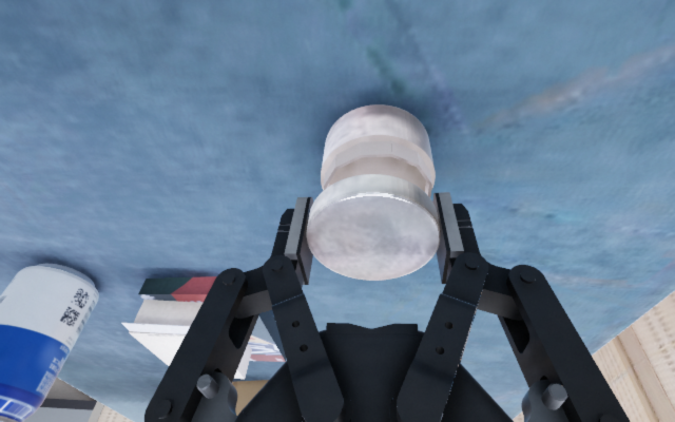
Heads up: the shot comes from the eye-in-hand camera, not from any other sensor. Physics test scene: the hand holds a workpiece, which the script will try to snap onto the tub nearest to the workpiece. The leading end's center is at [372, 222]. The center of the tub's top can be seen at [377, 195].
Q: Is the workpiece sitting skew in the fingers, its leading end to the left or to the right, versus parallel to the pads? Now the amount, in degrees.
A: 0°
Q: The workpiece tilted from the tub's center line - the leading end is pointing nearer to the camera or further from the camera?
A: further
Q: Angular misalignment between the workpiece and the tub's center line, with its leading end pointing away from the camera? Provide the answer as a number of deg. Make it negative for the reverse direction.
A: 3
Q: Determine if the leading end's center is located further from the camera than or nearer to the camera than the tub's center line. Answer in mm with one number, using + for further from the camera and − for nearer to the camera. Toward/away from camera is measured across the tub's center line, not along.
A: 3
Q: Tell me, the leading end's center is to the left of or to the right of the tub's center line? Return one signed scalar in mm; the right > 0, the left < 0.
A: -2
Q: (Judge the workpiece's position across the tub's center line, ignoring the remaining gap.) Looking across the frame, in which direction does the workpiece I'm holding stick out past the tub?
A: To the left.
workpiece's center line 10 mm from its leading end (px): [372, 238]
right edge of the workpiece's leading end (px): [437, 221]
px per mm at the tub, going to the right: 2.1
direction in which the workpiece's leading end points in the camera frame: [0.07, -0.70, 0.71]
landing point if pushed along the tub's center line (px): [372, 200]
